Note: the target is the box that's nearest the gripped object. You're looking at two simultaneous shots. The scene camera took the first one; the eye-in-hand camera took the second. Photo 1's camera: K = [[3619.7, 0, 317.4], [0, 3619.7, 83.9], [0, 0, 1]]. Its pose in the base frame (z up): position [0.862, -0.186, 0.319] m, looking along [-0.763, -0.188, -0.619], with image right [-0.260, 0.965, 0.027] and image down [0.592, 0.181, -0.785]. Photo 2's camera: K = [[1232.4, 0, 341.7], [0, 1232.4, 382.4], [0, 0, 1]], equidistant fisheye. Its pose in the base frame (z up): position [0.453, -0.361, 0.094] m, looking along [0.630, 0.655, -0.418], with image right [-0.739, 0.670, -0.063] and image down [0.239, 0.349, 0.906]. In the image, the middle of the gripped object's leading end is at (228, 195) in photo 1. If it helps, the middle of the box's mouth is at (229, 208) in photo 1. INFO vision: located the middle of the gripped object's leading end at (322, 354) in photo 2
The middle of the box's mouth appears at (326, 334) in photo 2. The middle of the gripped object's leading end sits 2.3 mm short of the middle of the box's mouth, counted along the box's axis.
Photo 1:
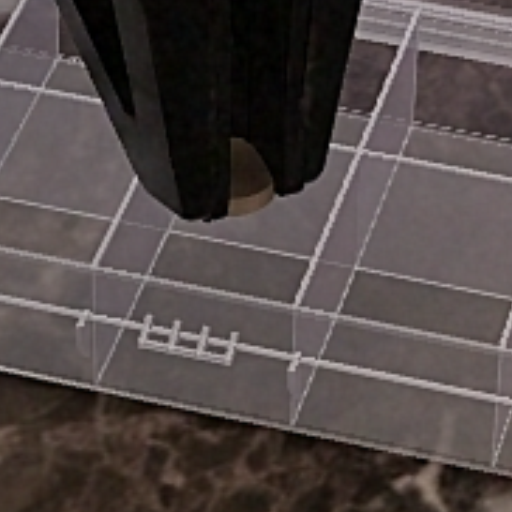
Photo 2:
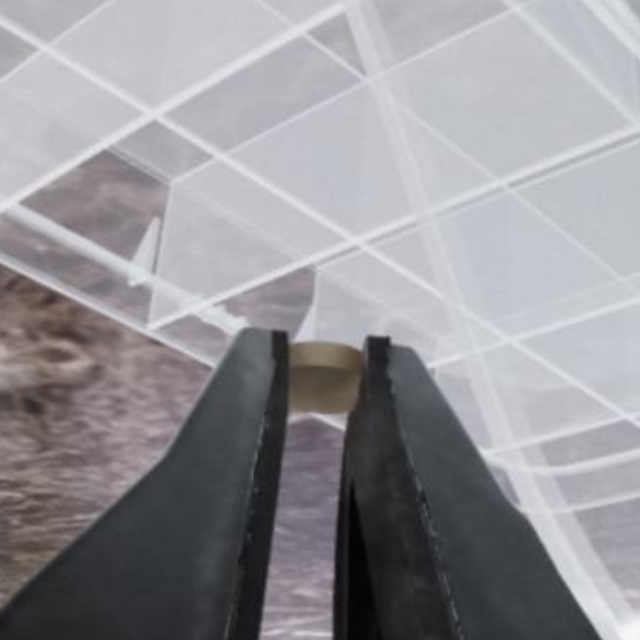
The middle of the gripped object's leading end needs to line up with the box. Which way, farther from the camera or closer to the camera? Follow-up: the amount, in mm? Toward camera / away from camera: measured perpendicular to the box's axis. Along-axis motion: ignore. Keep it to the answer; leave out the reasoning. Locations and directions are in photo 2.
Closer, 0.1 mm
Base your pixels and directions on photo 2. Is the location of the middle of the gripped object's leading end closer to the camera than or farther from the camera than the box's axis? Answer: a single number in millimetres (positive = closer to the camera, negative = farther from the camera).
-0.1
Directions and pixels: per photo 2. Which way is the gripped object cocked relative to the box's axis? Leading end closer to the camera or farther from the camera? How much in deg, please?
Farther, 1 degree
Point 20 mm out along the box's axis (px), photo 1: (231, 79)
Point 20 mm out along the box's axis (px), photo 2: (313, 510)
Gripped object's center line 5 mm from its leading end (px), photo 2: (319, 396)
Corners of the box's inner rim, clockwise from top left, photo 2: (151, 330), (356, 244), (505, 340), (303, 404)
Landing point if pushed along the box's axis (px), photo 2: (323, 335)
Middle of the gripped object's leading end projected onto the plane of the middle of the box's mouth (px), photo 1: (227, 209)
